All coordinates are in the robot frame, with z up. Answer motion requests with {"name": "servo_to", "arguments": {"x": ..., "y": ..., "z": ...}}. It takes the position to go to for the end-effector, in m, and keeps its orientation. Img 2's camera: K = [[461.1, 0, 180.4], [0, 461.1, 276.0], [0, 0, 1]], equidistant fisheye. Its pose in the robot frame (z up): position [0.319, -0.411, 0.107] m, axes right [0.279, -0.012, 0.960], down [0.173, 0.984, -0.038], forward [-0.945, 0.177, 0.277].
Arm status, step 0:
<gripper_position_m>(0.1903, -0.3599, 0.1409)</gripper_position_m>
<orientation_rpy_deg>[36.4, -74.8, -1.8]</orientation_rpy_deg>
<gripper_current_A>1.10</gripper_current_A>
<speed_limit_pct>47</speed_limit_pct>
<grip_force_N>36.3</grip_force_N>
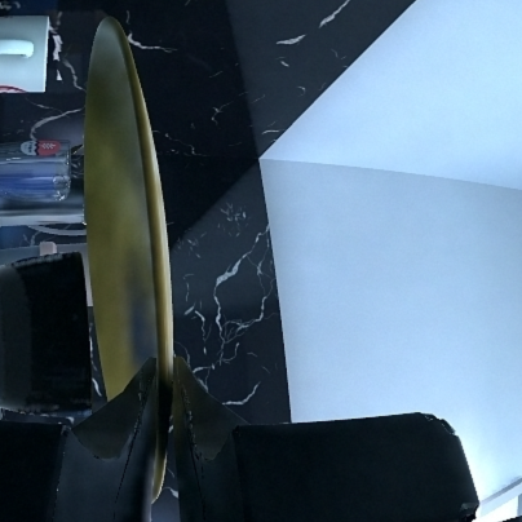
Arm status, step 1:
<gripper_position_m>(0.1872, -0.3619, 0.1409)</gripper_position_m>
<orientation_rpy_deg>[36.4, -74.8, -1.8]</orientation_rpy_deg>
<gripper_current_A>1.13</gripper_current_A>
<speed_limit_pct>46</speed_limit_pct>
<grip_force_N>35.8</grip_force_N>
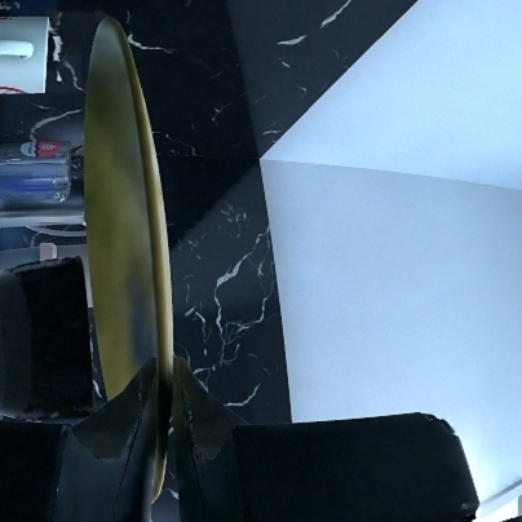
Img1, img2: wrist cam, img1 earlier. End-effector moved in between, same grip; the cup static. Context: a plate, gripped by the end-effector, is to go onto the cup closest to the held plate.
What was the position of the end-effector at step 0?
(0.1903, -0.3599, 0.1409)
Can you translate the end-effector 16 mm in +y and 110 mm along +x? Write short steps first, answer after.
Now at (0.1872, -0.3619, 0.1409)
Move by (0.1100, 0.0160, 0.0000)
x: 0.1872 + 0.1100 = 0.2972
y: -0.3619 + 0.0160 = -0.3459
z: 0.1409 + 0.0000 = 0.1409
Answer: {"name": "servo_to", "arguments": {"x": 0.2972, "y": -0.3459, "z": 0.1409}}
